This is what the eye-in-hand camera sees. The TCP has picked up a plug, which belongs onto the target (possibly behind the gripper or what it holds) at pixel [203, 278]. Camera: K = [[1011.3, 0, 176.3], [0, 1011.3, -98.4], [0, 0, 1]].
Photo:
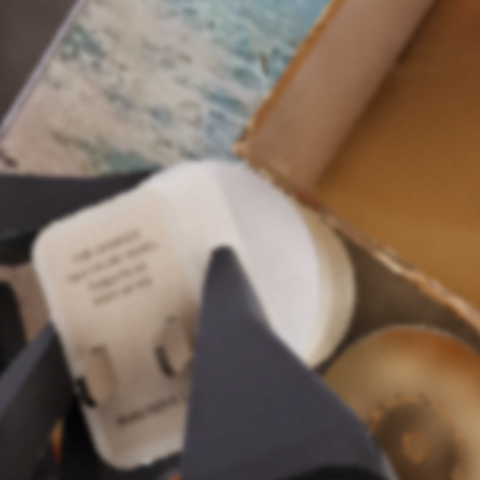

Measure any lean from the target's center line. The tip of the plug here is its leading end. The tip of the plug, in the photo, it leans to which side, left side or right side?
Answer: left
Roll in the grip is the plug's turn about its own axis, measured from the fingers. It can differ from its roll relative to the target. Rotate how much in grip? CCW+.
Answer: -2°
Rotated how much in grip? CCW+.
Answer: +2°
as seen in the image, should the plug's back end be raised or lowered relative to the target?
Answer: it should be raised.
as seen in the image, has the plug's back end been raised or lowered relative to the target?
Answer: it's been lowered.
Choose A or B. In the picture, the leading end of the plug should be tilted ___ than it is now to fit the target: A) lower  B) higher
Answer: A
